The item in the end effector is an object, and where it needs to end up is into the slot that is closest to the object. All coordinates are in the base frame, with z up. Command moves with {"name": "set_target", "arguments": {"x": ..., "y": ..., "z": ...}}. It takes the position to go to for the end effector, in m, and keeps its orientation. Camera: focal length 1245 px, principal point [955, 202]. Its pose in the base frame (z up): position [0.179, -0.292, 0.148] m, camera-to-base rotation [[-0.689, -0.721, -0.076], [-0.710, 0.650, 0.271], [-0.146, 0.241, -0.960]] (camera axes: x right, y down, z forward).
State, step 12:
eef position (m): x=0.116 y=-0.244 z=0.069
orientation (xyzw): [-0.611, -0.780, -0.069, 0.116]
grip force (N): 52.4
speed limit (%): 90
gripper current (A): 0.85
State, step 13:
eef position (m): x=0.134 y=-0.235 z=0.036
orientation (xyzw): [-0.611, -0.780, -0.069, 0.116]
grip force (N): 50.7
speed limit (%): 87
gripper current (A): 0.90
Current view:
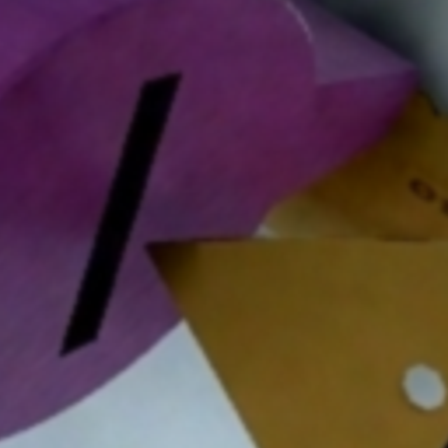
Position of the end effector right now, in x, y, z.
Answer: x=0.134 y=-0.235 z=0.036

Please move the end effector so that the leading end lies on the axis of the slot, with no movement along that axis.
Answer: {"name": "set_target", "arguments": {"x": 0.135, "y": -0.237, "z": 0.039}}

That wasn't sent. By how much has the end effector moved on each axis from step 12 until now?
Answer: x=0.018 y=0.009 z=-0.033
